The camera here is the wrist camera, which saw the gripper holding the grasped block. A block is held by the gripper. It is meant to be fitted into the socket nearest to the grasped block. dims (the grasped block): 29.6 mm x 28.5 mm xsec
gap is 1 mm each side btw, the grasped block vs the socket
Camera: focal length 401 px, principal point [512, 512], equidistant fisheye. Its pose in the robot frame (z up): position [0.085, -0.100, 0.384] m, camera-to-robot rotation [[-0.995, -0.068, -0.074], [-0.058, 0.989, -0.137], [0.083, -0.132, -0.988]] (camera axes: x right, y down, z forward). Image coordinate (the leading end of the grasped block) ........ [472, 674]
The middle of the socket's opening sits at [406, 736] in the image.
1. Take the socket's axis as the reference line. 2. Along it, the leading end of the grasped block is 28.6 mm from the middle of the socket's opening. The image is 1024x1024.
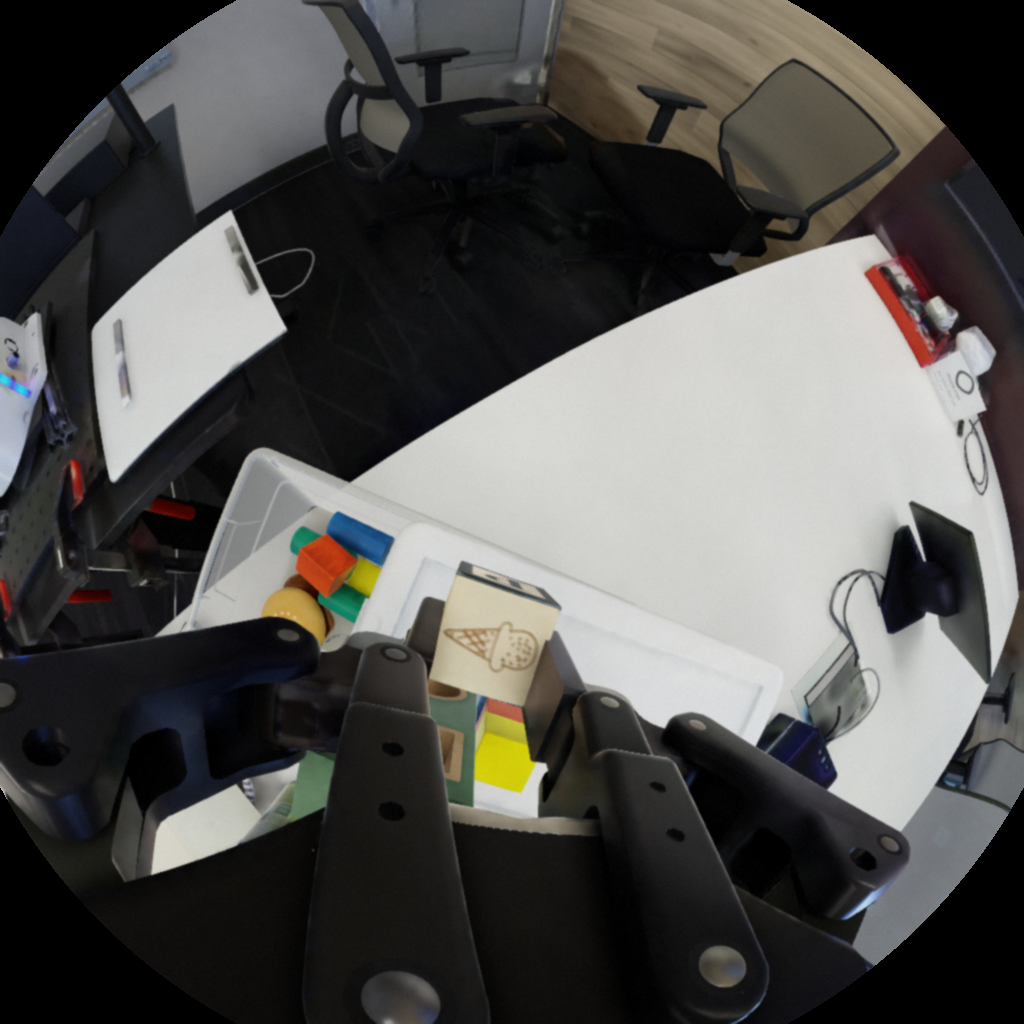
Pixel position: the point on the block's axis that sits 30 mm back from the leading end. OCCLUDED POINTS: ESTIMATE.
[506, 584]
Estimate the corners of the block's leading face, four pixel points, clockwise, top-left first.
[431, 645], [514, 672], [523, 708], [420, 676]
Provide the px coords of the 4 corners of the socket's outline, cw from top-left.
[372, 705], [455, 733], [449, 773], [346, 737]
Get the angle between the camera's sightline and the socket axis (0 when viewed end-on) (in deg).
63°
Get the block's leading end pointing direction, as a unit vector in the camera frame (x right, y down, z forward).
[-0.34, 0.94, -0.05]
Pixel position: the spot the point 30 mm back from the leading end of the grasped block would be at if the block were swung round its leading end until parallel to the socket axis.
[503, 582]
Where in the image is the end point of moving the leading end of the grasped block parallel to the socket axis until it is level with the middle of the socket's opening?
[446, 753]
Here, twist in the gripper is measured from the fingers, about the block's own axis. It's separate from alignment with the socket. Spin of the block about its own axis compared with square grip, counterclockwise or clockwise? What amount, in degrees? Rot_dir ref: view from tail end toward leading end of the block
Clockwise, 2°
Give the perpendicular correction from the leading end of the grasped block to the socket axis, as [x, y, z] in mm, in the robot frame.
[13.4, -3.5, -2.3]
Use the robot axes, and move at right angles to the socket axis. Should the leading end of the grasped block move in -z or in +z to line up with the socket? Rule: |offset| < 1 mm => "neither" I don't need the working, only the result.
-z
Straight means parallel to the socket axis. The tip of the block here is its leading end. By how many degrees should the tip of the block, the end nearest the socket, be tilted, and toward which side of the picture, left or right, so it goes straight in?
2° to the right
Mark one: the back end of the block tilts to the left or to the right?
right
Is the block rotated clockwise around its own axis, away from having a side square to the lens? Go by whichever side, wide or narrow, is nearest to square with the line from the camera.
No
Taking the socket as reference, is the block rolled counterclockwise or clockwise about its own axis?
Counterclockwise
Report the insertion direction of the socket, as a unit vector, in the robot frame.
[0.25, 0.97, 0.00]
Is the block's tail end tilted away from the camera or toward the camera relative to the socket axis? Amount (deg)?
Toward, 6°
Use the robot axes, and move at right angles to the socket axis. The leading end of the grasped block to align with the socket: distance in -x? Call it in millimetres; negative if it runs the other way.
-13
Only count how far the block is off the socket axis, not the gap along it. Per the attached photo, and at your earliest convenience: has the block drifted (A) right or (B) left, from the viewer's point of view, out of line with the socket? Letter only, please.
A
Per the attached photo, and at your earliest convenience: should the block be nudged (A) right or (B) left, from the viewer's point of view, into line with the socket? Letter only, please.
B
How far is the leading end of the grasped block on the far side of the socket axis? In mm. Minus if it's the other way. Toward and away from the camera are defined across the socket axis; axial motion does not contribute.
-2
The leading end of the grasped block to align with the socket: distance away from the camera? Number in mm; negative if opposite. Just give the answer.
2
